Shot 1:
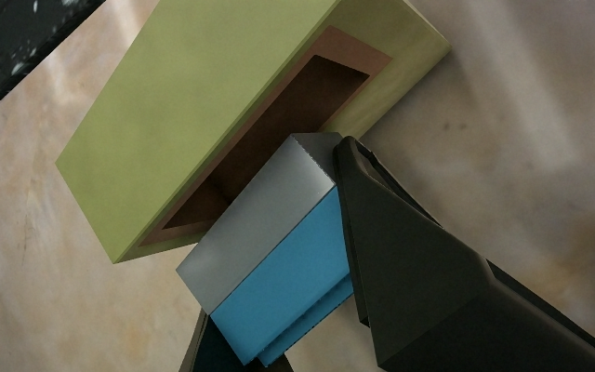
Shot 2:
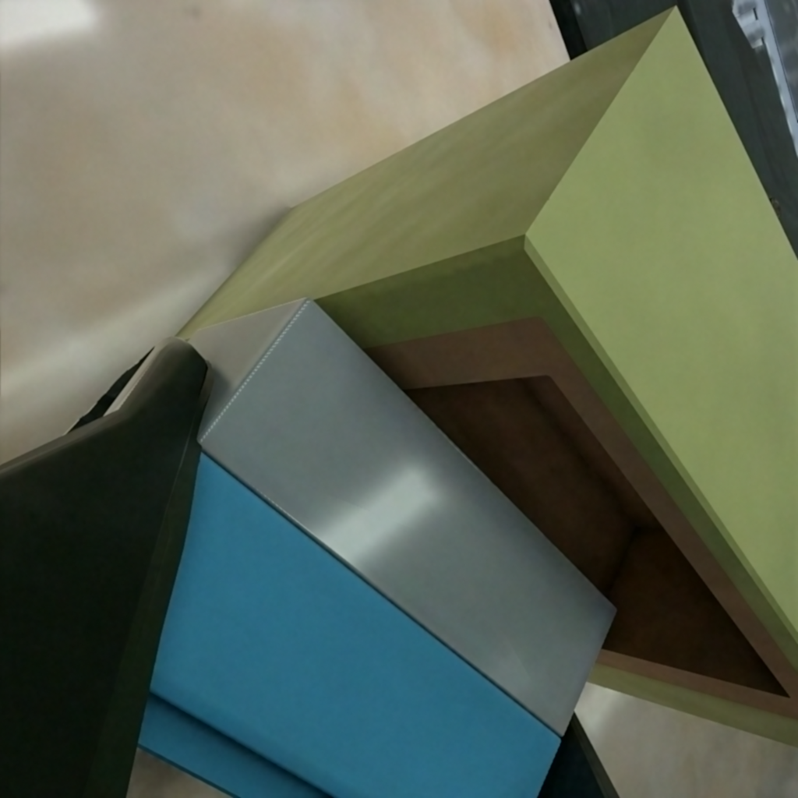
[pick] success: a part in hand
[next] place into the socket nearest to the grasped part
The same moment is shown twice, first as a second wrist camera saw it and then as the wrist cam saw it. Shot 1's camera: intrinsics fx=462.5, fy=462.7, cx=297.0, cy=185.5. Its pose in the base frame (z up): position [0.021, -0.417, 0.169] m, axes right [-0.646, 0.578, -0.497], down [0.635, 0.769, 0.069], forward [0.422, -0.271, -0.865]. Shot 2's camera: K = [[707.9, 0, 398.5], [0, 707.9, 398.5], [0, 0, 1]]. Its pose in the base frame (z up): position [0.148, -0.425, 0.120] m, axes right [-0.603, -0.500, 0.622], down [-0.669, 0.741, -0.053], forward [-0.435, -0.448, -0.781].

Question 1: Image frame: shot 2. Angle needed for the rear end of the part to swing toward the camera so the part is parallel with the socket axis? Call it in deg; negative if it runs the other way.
4

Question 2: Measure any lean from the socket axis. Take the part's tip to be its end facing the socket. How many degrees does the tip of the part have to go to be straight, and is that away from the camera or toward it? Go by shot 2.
4°, away from the camera

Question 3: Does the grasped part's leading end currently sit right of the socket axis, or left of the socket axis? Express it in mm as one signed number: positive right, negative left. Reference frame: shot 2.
-24.7

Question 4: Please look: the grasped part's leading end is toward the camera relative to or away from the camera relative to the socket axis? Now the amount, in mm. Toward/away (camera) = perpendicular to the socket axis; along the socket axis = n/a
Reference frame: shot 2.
toward, 3.2 mm

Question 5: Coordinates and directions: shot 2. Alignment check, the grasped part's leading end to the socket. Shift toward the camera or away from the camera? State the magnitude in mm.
away, 3.2 mm

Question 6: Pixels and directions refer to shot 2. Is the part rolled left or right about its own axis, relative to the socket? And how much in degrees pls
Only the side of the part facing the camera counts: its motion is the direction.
left, 1°

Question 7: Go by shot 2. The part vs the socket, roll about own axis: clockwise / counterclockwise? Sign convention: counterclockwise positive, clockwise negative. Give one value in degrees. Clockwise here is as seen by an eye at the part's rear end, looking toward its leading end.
1
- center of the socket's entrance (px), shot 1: [266, 152]
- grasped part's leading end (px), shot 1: [256, 200]
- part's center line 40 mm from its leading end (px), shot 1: [334, 296]
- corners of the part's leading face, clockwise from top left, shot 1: [291, 132], [338, 131], [232, 247], [174, 270]
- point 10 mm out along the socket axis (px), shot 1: [286, 178]
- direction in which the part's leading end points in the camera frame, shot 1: [-0.63, -0.74, 0.25]
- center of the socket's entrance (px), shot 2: [573, 548]
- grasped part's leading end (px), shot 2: [410, 470]
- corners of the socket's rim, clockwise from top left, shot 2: [350, 395], [549, 374], [791, 698], [586, 644]
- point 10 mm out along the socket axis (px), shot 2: [543, 610]
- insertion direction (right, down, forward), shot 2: [0.50, -0.74, 0.45]
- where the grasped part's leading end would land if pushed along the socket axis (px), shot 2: [421, 453]
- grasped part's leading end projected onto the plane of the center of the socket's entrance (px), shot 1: [251, 193]

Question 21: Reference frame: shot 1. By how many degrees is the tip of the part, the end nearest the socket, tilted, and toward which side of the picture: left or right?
3° to the left

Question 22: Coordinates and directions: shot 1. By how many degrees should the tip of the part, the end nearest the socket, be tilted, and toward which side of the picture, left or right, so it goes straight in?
3° to the right

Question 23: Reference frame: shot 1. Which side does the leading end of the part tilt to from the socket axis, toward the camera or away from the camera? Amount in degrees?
toward, 1°

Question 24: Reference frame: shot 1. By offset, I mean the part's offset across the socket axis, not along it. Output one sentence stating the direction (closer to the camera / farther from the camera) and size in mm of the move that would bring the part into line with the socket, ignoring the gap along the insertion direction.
Move it 22.1 mm closer to the camera.

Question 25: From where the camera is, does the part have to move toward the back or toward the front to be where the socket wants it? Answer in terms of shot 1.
front

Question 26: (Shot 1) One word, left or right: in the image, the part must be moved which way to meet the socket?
right
